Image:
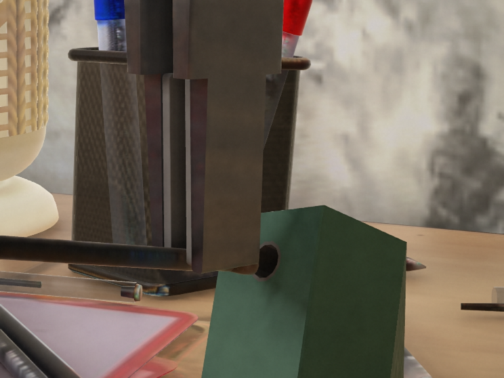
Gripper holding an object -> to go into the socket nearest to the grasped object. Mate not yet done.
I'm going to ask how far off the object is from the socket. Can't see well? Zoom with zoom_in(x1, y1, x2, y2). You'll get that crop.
zoom_in(200, 220, 300, 320)
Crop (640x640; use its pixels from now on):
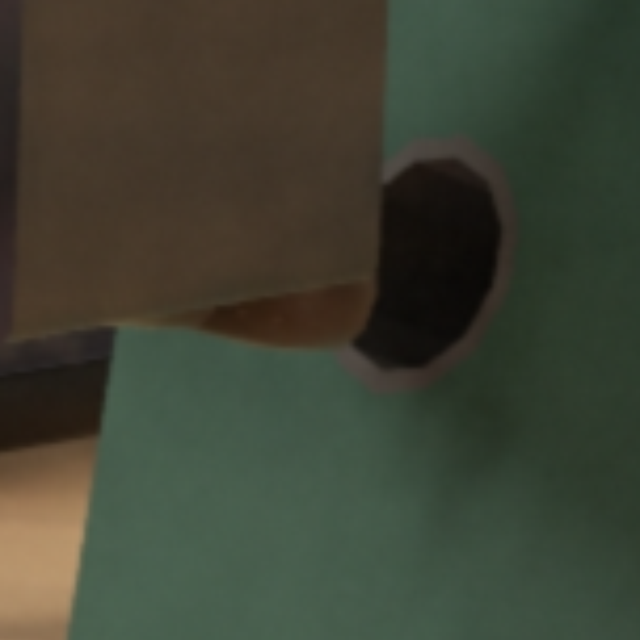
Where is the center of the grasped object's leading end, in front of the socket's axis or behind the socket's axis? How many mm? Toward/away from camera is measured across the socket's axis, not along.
0 mm
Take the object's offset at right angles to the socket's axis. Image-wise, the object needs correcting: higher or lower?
Higher
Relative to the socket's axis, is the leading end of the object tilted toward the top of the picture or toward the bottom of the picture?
up
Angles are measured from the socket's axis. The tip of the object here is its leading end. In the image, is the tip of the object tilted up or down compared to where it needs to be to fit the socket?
up
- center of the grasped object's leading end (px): (331, 281)
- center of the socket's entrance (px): (419, 263)
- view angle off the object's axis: 49°
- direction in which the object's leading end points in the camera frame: [0.76, 0.08, 0.65]
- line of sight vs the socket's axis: 48°
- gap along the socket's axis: 4 mm
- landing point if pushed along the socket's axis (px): (397, 307)
